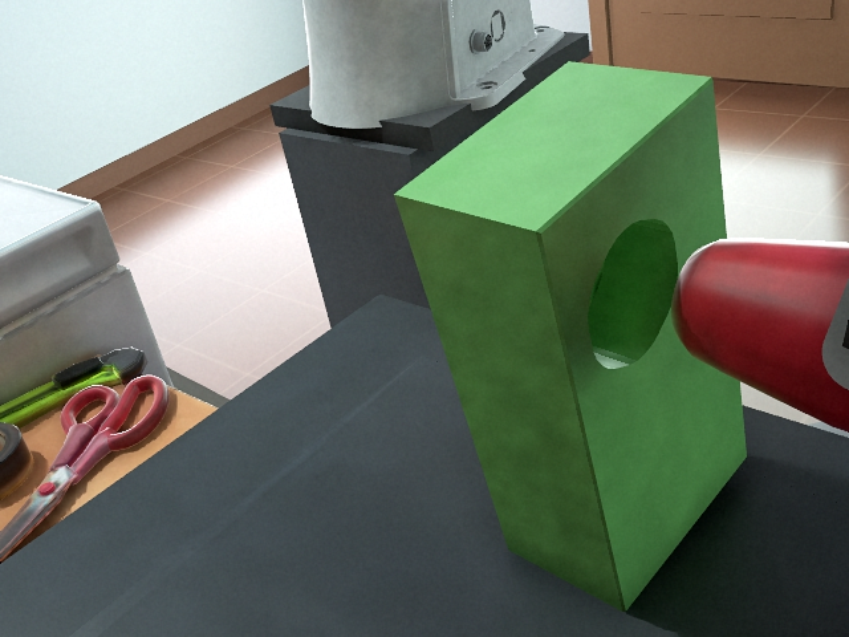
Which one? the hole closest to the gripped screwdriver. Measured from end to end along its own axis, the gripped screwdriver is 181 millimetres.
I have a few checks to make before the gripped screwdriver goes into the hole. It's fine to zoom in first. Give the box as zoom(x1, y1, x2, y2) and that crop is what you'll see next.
zoom(429, 60, 849, 480)
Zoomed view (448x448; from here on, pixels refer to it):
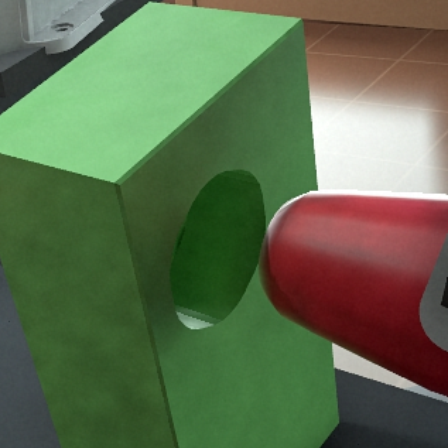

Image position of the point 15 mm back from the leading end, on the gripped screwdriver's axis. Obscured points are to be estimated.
(367, 270)

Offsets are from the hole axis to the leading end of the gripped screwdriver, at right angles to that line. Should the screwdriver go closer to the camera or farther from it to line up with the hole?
Farther

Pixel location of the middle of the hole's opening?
(220, 250)

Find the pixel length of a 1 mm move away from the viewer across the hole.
3.0

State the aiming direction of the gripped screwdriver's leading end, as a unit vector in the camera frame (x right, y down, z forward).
[-0.71, -0.24, 0.67]

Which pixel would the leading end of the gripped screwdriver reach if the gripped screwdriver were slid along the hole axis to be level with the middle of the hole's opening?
(221, 231)

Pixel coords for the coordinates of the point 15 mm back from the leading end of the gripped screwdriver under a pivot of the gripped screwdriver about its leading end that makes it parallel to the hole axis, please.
(366, 271)

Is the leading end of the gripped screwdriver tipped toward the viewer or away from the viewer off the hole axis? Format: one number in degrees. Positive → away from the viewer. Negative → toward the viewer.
0

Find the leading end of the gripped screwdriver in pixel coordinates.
(279, 247)
